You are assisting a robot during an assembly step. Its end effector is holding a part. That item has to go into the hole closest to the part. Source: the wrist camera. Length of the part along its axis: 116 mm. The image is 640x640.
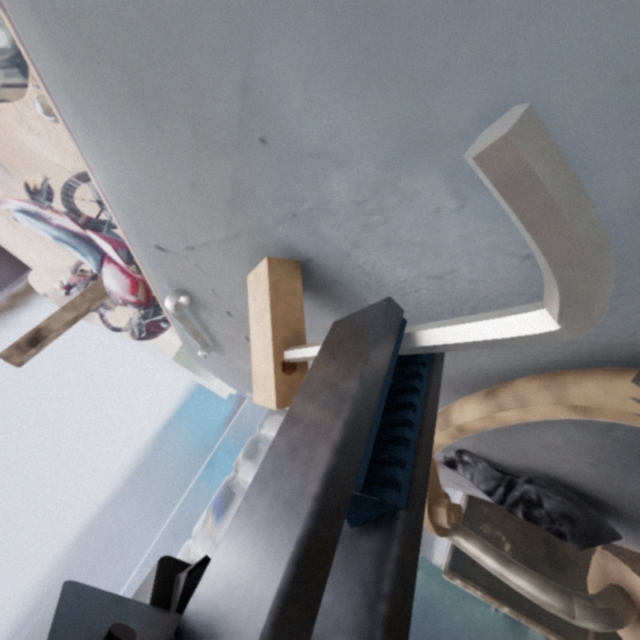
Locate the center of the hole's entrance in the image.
(289, 366)

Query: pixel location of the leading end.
(290, 354)

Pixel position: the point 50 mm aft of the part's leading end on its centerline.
(351, 345)

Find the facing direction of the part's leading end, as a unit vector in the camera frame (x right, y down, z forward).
[-0.50, 0.17, 0.85]

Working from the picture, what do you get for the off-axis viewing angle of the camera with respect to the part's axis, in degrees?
24.4°

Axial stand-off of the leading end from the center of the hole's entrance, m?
0.0033 m

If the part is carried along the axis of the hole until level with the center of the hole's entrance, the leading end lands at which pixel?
(287, 355)

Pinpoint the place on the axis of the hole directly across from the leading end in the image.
(292, 366)

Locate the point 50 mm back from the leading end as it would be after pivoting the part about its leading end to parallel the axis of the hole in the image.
(352, 347)
